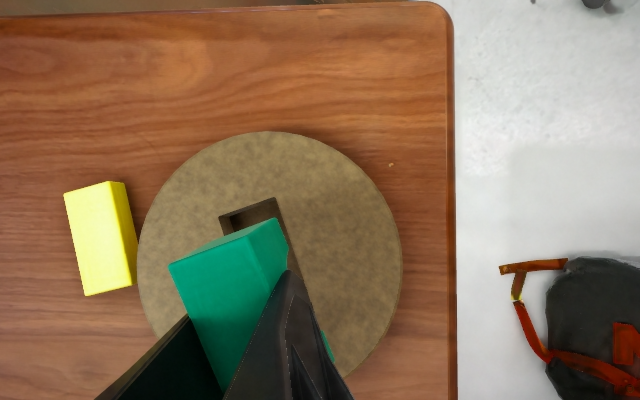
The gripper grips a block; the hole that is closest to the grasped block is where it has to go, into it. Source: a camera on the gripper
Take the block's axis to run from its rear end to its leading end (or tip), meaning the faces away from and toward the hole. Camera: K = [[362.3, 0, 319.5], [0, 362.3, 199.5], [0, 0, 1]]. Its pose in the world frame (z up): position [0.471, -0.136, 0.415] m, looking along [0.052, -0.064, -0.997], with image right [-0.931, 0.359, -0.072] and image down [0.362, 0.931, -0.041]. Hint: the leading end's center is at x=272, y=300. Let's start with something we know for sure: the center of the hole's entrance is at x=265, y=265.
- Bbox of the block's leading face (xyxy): [210, 216, 336, 378]
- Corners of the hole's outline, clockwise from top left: x=217, y=216, x=275, y=196, x=315, y=315, x=256, y=334
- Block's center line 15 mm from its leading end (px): x=259, y=318
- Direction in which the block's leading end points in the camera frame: [0.18, -0.15, 0.97]
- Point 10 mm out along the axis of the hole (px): x=261, y=268
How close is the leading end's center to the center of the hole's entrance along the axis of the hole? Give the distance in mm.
Unclear from nearly end-on: probably 32 to 52 mm. A side view would help.
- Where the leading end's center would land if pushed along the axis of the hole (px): x=289, y=281
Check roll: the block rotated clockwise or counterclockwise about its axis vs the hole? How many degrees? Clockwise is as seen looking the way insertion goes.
1° counterclockwise
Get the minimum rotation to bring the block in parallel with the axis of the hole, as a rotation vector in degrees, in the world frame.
[8, -10, 0]
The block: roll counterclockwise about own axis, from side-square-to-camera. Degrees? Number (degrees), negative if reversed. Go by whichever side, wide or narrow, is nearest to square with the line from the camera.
-33
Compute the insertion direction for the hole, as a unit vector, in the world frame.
[0.00, 0.00, -1.00]
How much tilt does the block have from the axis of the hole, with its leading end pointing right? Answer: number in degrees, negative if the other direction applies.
6
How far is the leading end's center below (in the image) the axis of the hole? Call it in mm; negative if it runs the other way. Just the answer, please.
7.8
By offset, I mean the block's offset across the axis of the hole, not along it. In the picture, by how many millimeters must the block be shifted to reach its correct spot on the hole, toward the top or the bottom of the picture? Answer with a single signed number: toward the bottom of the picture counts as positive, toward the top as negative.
-7.8 mm
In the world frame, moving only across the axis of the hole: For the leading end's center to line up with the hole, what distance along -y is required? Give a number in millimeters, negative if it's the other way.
11.6
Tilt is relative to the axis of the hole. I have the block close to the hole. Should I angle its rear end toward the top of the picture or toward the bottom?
Top
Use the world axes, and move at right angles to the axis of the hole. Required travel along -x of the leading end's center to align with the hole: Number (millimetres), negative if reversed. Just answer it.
-8.3
